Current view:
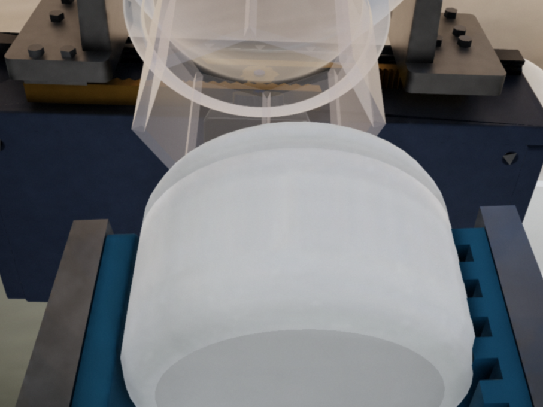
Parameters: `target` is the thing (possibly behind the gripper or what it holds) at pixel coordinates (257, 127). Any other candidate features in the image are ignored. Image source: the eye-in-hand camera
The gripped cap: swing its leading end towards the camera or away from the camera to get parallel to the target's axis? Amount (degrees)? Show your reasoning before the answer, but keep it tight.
Leading end at [294, 216]
20 mm back along its center line: [299, 383]
If it were straight, that would be at [296, 391]
The difference has a component of 6.5 px towards the camera
At about 3.94 px/mm, that's 6.5 / 3.94 = 1.6 mm
Its back end leans asin(1.6 / 20) = 5° that way, so its leading end points away from the camera
Final answer: 5° towards
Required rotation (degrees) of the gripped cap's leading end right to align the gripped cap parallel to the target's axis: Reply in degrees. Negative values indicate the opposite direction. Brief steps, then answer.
Leading end at [294, 216]
20 mm back along its center line: [299, 383]
If it were straight, that would be at [296, 391]
The difference has a component of 2.1 px right
At about 10.7 px/mm, that's 2.1 / 10.7 = 0.2 mm
Its back end leans asin(0.2 / 20) = 1° that way, so its leading end points left
Final answer: 1
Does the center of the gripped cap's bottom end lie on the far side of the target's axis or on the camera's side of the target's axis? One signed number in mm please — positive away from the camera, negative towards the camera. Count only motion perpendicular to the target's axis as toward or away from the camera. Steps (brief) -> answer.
Leading end at [294, 216], target at [257, 127]
Gap along the axis ≈ 6.3 mm
Pushed straight on, it lands at [294, 172]
Its miss has a component of 44.6 px away from the camera
Scale that way ≈ 5.67 px/mm
Offset = 44.6 / 5.67 = 7.9 mm
Final answer: 7.9
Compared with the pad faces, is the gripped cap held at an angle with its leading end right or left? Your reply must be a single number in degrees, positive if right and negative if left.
0
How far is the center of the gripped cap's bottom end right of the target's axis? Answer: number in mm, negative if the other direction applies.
4.2
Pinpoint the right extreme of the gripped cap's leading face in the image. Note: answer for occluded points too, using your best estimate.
[434, 216]
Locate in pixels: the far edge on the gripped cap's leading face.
[291, 293]
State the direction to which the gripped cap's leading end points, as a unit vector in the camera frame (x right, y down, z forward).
[-0.02, -0.74, 0.68]
